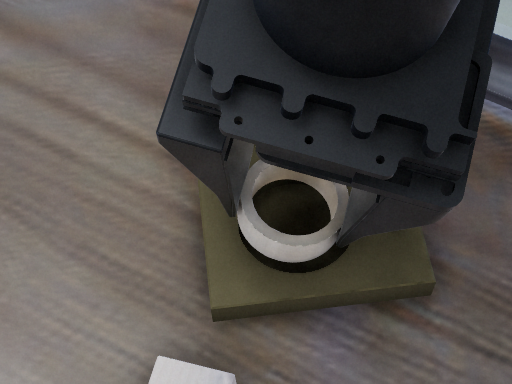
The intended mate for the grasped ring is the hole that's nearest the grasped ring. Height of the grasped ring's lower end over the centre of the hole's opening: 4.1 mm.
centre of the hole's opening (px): (296, 220)
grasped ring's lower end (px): (289, 215)
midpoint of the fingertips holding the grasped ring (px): (286, 216)
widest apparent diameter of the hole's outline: 117 px
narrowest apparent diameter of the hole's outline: 100 px
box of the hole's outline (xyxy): [238, 172, 354, 272]
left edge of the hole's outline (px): (237, 218)
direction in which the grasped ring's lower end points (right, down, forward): [-0.10, 0.49, 0.87]
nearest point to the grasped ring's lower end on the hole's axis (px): (296, 215)
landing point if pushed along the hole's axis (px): (289, 220)
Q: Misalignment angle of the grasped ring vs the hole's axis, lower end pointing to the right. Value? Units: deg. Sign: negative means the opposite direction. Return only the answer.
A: -7
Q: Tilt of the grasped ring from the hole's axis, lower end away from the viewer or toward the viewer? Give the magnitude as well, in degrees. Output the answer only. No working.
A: 2° away
